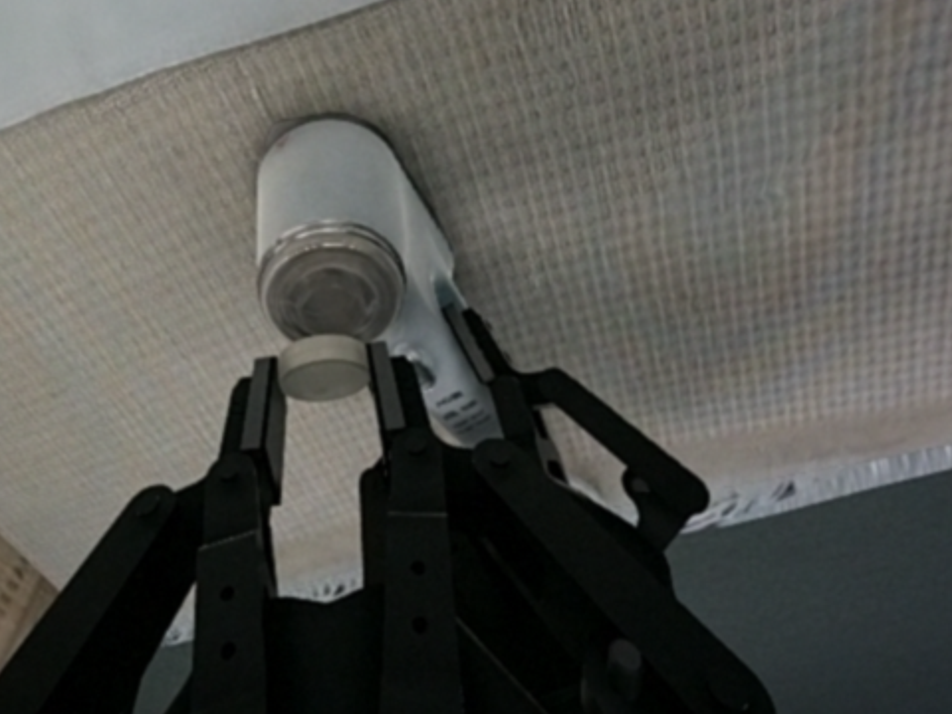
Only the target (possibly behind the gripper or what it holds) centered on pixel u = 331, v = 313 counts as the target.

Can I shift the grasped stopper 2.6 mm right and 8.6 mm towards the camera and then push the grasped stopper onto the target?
No. Tilt the grasped stopper's back end 6 degrees left and 19 degrees towards the camera, pivoting on its leading end. Then make that move, and push it straight on.
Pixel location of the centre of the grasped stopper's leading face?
x=323, y=358
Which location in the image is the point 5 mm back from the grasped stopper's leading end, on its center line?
x=324, y=372
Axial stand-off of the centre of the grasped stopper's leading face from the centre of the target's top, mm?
12.6 mm
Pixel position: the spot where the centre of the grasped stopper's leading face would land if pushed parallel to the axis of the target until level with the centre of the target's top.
x=323, y=332
